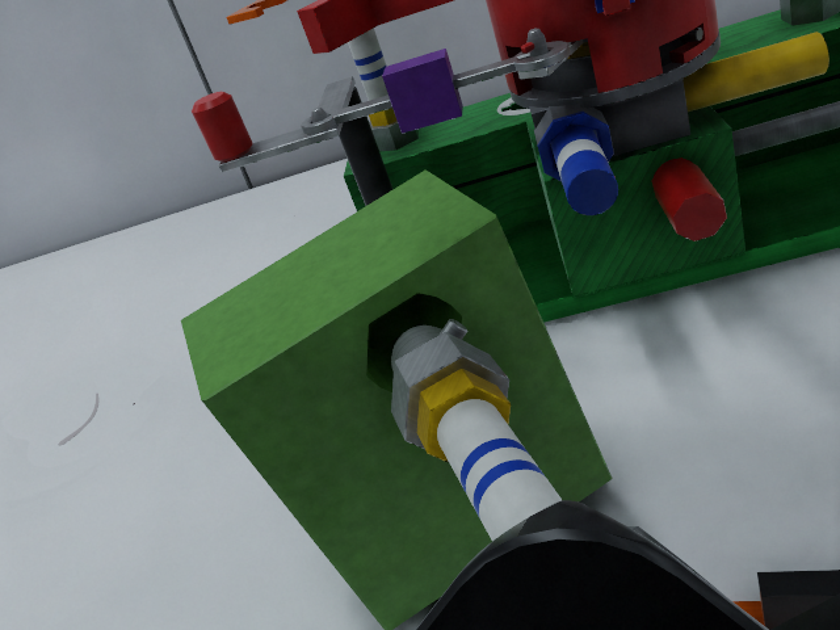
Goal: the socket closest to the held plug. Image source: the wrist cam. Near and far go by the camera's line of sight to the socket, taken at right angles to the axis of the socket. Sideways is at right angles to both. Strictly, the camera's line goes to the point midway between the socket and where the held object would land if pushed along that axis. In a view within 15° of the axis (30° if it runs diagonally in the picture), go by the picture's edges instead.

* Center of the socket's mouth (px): [414, 346]
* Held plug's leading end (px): [420, 351]
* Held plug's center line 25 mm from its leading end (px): [453, 403]
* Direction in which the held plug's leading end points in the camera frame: [-0.27, -0.39, 0.88]
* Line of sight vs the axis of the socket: 33°
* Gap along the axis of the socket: 3 mm
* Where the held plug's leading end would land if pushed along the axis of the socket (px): [416, 346]

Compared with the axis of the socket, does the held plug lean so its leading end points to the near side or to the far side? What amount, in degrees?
4° to the far side

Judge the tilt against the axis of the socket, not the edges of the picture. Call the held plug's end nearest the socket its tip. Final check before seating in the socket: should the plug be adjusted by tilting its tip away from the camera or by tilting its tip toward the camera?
It should be adjusted by tilting its tip 4° toward the camera.

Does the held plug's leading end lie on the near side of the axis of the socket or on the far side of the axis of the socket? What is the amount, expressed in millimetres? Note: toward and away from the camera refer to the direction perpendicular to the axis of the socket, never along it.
0 mm

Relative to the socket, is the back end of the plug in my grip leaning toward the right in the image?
No
